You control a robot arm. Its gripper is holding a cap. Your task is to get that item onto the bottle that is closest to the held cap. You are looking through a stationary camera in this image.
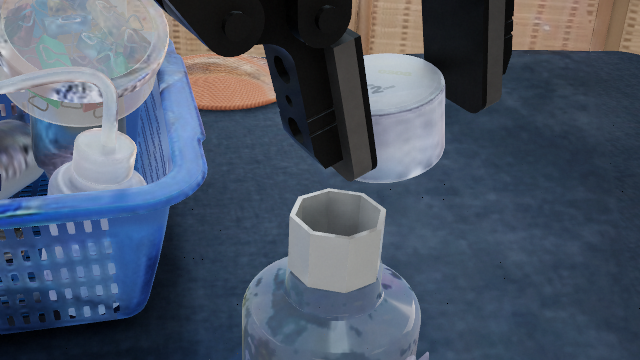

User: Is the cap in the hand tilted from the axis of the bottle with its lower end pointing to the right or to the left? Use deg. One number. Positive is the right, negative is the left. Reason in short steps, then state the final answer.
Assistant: Lower end at (383, 149)
20 mm back along its center line: (379, 85)
If it were straight, that would be at (391, 80)
The difference has a component of 11.0 px to the left
At about 3.87 px/mm, that's 11.0 / 3.87 = 2.8 mm
Its rear end leans asin(2.8 / 20) = 8° that way, so its lower end points to the right
=> 8
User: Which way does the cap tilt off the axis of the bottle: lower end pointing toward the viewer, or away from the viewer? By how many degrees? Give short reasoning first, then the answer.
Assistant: If it were straight, the cap would be seen about 64° from end-on
It's seen about 56° from end-on
Its rear end leans 64 - 56 = 8° toward the viewer, so its lower end points away from the viewer
=> 8 deg away
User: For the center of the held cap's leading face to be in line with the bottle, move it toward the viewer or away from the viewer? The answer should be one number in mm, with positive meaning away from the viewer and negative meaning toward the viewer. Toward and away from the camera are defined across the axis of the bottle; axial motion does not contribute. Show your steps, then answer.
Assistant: Lower end at (383, 149), bottle at (339, 211)
Gap along the axis ≈ 17.4 mm
Pushed straight on, it lands at (377, 203)
Its miss has a component of 11.7 px away from the viewer
Scale that way ≈ 1.83 px/mm
Offset = 11.7 / 1.83 = 6.4 mm
=> -6.4
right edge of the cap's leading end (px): (444, 147)
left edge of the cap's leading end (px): (324, 151)
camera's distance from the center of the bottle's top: 18.6 cm
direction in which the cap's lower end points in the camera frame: [0.11, 0.80, 0.59]
